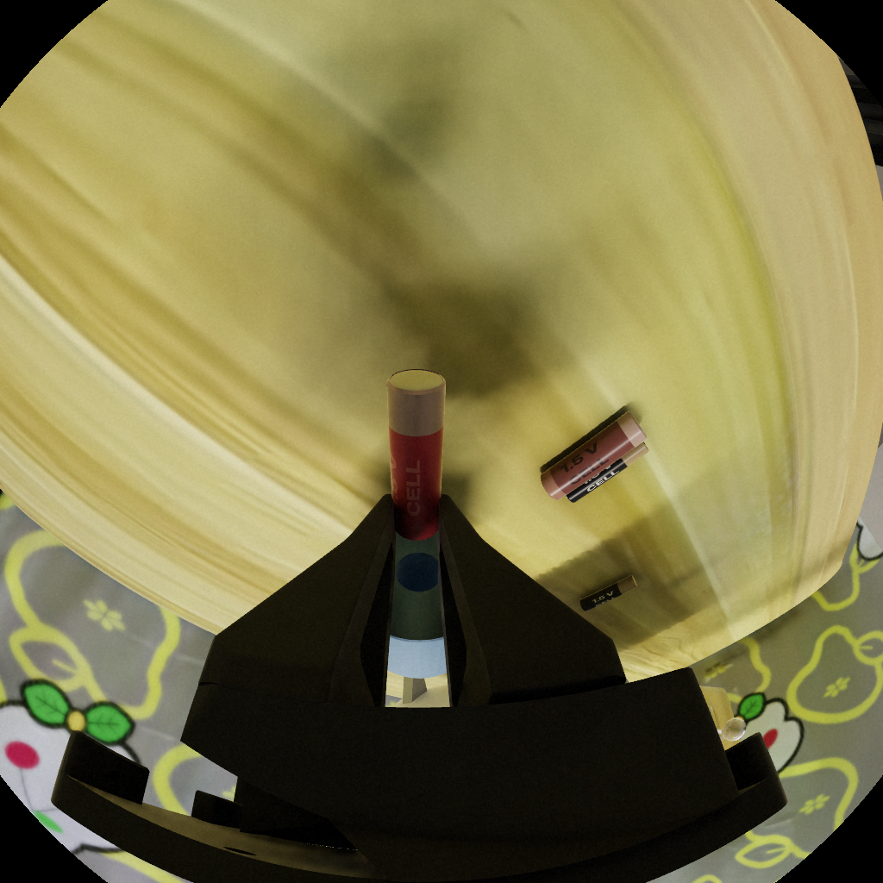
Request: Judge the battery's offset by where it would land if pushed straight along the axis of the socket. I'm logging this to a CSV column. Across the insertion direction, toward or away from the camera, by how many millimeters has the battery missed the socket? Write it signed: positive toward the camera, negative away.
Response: -1.9
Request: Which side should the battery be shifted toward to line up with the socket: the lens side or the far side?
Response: the lens side
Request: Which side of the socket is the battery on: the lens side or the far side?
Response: the far side
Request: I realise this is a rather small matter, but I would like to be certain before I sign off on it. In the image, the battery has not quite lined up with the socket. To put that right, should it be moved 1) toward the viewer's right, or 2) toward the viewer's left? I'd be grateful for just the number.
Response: 1
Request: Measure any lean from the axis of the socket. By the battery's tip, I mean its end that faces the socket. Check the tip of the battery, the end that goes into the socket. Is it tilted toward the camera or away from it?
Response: Toward the camera
